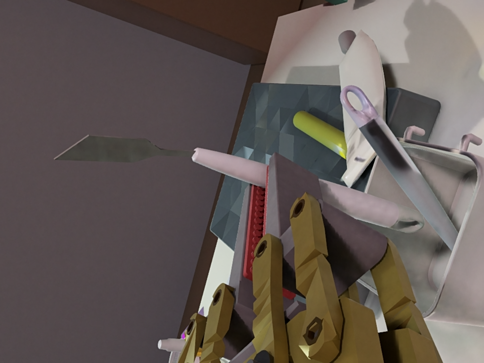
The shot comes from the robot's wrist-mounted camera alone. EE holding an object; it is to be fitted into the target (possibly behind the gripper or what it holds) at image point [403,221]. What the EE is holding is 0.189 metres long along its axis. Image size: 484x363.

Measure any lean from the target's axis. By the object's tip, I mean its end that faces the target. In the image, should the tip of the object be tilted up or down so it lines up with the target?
up

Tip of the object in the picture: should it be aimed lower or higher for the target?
higher

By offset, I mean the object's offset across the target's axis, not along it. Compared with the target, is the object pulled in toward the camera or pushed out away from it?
Pulled in

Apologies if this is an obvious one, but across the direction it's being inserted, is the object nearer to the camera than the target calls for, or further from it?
nearer
